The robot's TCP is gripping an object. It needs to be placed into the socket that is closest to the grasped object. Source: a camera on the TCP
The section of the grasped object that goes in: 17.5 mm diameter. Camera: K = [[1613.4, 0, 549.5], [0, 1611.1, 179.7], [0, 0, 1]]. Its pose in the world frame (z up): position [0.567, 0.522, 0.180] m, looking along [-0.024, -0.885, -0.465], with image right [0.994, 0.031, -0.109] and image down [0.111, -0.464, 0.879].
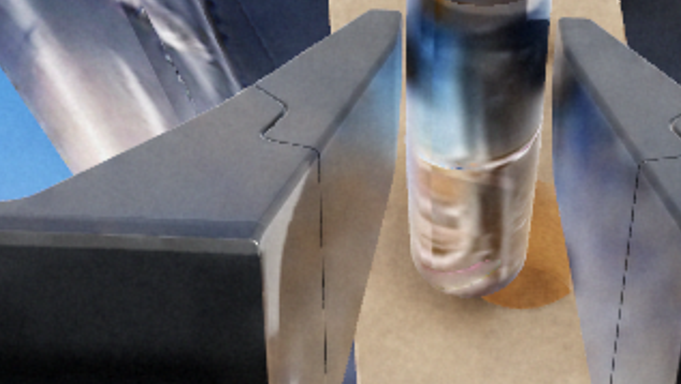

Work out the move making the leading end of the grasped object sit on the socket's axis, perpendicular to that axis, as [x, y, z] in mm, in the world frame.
[7.5, 0.0, -2.9]

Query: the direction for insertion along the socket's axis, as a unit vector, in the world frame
[0.00, -1.00, 0.00]

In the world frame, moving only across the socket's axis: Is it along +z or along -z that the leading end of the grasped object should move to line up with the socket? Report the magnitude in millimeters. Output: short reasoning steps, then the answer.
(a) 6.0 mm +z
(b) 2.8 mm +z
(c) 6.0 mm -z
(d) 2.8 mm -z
Move right ≈ 7.8 mm, along [0.99, 0.00, -0.12]
Move farther from the camera ≈ 1.9 mm, along [-0.12, 0.00, -0.99]
z: 7.8 × -0.12 + 1.9 × -0.99 = -2.8 mm
Final answer: d

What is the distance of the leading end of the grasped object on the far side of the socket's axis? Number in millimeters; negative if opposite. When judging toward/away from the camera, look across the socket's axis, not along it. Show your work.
Leading end at (469, 249), socket at (521, 242)
Gap along the axis ≈ 1.6 mm
Pushed straight in, it lands at (469, 253)
Its miss has a component of 11.5 px closer to the camera
Scale that way ≈ 6.06 px/mm
Offset = 11.5 / 6.06 = 1.9 mm
Final answer: -1.9

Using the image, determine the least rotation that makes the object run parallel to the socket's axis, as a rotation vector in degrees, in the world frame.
[1, 0, 2]

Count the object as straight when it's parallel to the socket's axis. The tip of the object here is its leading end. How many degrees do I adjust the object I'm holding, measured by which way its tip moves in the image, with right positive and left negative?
2°

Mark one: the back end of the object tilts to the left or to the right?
right

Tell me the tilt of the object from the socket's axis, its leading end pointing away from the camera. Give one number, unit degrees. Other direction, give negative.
0
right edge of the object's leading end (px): (527, 250)
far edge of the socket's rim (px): (521, 178)
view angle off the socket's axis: 25°
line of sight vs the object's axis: 26°
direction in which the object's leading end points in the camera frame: [-0.06, 0.47, 0.88]
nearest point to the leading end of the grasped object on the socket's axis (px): (521, 237)
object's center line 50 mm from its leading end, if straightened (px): (463, 72)
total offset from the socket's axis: 8.1 mm
